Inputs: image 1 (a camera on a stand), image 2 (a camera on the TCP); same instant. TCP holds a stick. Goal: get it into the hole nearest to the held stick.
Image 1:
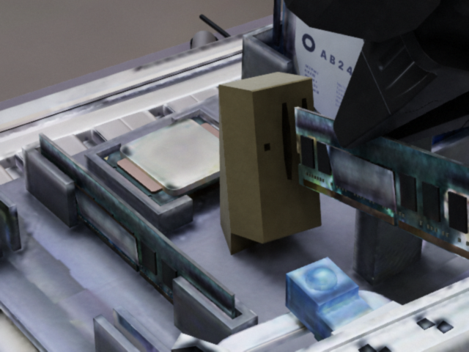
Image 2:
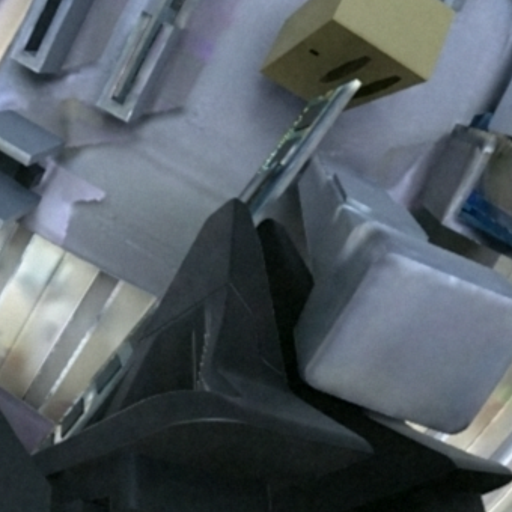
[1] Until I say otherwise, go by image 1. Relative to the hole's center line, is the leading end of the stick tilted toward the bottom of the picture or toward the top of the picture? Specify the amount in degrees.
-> 4 deg up

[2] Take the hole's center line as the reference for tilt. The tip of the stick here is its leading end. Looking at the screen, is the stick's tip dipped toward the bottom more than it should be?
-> No

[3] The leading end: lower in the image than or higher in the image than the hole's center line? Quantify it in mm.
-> 0.3 mm lower

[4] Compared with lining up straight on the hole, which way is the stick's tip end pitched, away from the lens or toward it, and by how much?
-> Away from the lens, 10°

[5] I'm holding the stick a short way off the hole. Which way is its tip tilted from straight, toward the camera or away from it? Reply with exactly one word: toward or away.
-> away
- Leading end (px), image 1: [298, 145]
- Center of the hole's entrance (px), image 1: [287, 142]
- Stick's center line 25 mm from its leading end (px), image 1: [329, 157]
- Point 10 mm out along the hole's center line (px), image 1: [303, 145]
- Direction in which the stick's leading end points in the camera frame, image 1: [-0.42, -0.20, 0.89]
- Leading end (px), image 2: [333, 92]
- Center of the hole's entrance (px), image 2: [343, 70]
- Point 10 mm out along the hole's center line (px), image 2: [329, 101]
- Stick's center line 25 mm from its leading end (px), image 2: [280, 162]
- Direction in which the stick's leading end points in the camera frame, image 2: [0.60, -0.74, 0.31]
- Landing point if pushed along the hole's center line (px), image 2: [343, 71]
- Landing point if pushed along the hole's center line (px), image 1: [287, 143]

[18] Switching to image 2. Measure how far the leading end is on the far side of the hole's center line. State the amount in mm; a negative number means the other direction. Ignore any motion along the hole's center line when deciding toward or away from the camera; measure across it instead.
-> 0.4
